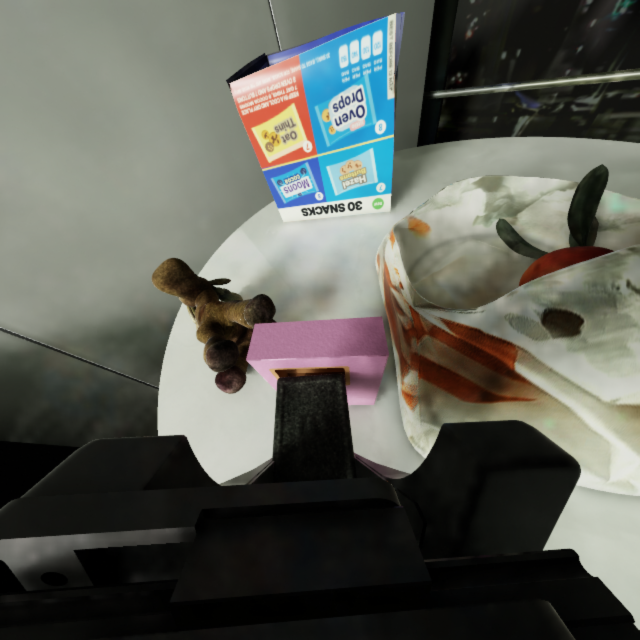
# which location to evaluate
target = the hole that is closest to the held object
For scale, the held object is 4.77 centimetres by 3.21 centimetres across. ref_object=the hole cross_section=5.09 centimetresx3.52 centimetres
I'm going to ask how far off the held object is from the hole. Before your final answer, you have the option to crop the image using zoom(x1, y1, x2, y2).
zoom(240, 340, 390, 490)
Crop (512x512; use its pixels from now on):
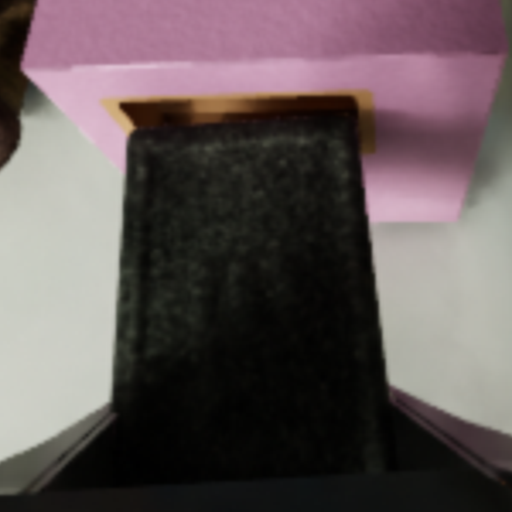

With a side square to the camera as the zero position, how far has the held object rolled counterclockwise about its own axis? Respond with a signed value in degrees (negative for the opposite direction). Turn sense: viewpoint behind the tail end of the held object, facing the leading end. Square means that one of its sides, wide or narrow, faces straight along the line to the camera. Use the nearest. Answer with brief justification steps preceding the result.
Across its leading end, its midline runs from (141, 149) to (351, 135)
Square to the camera, that would run from (140, 146) to (351, 137)
So it's rolled about 4° counterclockwise
So: 4

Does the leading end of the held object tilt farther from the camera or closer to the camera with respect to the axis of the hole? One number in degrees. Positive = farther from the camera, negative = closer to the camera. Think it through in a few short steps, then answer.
If it were straight, the held object would be seen about 71° from end-on
It's seen about 72° from end-on
Its tail end leans 72 - 71 = 1° farther from the camera, so its leading end points closer to the camera
So: -1

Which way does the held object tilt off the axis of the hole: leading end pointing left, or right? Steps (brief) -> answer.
Leading end at (246, 142)
50 mm back along its center line: (254, 409)
If it were straight, that would be at (234, 409)
The difference has a component of 20.2 px right
At about 5.42 px/mm, that's 20.2 / 5.42 = 3.7 mm
Its tail end leans asin(3.7 / 50) = 4° that way, so its leading end points left
So: left

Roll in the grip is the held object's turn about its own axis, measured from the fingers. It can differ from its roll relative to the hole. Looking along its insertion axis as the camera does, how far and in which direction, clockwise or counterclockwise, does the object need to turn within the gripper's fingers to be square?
It needs to turn 4° clockwise in the fingers.

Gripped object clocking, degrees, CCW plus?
+4°
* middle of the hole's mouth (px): (246, 128)
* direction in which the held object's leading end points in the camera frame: [-0.05, -0.82, 0.56]
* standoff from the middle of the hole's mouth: 3.3 mm
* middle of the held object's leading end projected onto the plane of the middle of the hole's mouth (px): (247, 128)
